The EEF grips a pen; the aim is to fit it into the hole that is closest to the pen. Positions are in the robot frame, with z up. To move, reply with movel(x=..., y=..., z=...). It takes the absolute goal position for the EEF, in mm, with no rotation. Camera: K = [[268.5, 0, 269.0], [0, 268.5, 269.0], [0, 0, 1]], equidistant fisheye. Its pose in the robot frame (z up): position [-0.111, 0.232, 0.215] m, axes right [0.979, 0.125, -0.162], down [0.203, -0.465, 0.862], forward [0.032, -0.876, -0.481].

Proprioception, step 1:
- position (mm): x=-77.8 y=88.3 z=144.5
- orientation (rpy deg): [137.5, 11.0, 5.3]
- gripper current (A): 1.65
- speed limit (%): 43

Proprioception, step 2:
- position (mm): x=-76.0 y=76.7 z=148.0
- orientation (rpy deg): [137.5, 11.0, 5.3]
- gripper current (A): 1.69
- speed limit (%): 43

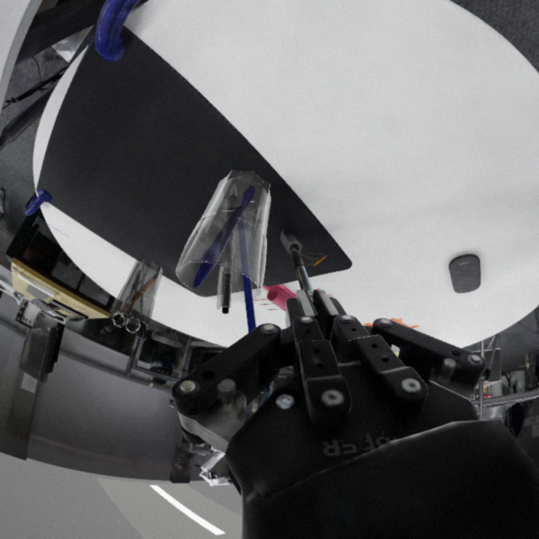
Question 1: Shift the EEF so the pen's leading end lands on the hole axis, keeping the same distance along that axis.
movel(x=-73.7, y=76.2, z=148.1)

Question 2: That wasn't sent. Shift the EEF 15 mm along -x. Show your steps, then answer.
Now at x=-76.0 y=76.7 z=148.0
Move by x=-15.0 y=0.0 z=0.0
x: -76.0 - 15.0 = -91.0
y: 76.7 + 0.0 = 76.7
z: 148.0 + 0.0 = 148.0
Answer: movel(x=-91.0, y=76.7, z=148.0)
